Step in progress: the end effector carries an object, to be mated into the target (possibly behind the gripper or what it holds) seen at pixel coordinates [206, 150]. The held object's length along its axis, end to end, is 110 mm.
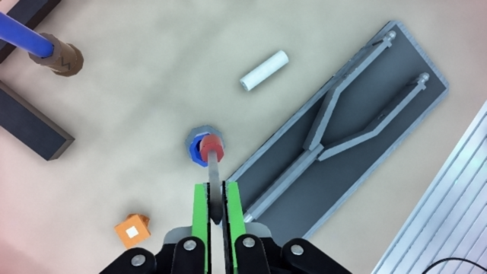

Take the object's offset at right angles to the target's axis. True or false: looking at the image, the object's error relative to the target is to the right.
True
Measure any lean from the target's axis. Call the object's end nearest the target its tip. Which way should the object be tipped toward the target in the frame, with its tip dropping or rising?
dropping
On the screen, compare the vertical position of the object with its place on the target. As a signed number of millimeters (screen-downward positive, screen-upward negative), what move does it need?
+7.2 mm
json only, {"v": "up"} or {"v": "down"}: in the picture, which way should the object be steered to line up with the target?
{"v": "down"}
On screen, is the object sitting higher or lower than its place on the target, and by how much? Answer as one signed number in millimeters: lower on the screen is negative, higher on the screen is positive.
+7.2 mm
